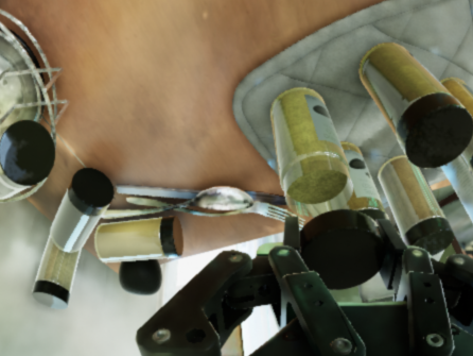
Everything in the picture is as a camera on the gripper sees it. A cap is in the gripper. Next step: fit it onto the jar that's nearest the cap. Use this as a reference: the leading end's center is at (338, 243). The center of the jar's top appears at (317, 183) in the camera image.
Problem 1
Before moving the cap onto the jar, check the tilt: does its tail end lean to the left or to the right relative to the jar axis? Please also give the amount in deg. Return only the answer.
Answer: 2° left
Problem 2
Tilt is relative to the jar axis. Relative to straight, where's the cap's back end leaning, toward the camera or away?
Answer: It's leaning toward the camera.
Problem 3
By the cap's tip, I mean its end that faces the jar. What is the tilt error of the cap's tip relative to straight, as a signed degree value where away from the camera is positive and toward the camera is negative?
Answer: +15°
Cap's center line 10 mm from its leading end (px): (341, 257)
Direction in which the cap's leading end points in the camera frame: [-0.04, -0.59, 0.81]
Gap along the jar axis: 42.9 mm
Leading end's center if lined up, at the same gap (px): (331, 244)
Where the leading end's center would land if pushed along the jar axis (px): (323, 183)
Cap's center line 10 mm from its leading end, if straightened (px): (342, 259)
